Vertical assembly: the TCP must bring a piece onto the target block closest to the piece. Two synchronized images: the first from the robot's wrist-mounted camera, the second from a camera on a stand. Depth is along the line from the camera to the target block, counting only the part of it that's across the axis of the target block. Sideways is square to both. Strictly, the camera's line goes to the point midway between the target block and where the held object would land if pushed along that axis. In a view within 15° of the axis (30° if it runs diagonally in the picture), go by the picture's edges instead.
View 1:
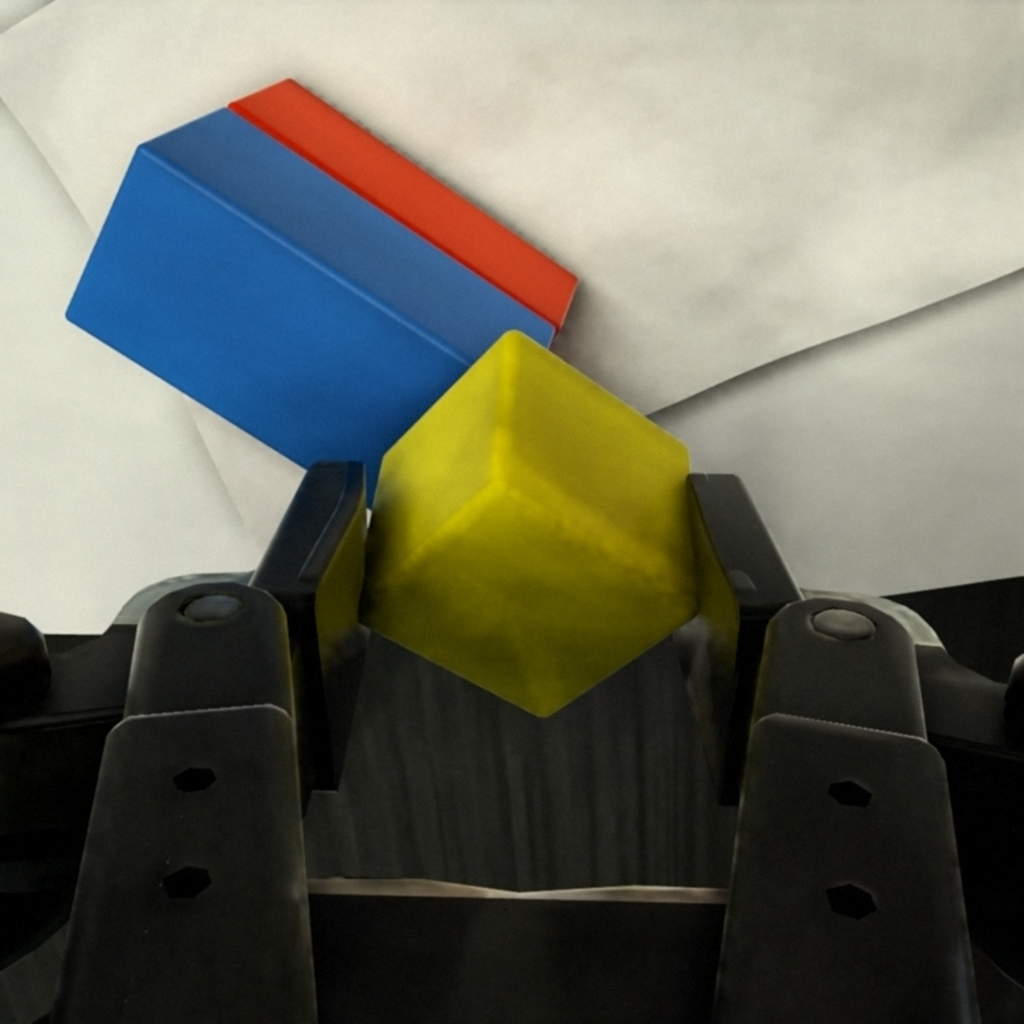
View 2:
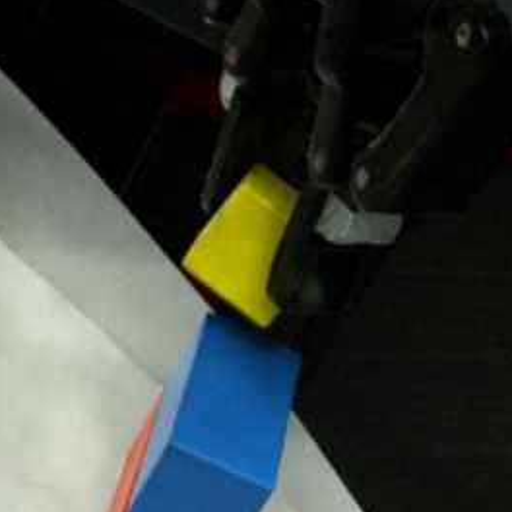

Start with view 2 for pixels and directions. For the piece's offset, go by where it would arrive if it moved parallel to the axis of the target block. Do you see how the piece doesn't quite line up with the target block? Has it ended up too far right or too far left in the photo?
It's ended up too far left.
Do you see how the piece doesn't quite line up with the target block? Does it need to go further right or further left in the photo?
It needs to go further right.
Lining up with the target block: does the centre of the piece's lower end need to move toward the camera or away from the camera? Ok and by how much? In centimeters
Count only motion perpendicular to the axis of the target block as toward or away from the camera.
3.04 cm toward
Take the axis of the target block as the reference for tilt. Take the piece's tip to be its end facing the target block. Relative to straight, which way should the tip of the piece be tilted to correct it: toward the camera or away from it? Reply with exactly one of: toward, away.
away
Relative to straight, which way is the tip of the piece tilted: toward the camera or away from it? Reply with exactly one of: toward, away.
toward
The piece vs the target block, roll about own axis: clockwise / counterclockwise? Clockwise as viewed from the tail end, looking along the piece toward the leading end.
Clockwise
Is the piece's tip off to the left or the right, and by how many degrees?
The left, 9°
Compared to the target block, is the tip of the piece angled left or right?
Left.
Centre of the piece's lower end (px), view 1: [534, 449]
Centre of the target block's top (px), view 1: [290, 359]
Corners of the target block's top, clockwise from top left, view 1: [136, 139], [531, 400], [424, 549], [58, 319]
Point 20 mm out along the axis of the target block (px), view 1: [235, 419]
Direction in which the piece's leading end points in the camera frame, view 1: [0.06, -0.70, 0.71]
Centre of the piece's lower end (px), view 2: [229, 284]
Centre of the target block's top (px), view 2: [240, 395]
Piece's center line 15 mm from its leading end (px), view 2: [263, 241]
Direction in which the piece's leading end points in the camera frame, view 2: [-0.62, 0.72, 0.30]
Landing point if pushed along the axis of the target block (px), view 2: [217, 305]
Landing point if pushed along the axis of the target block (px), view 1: [543, 425]
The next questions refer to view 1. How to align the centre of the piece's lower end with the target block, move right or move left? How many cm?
3.28 cm left
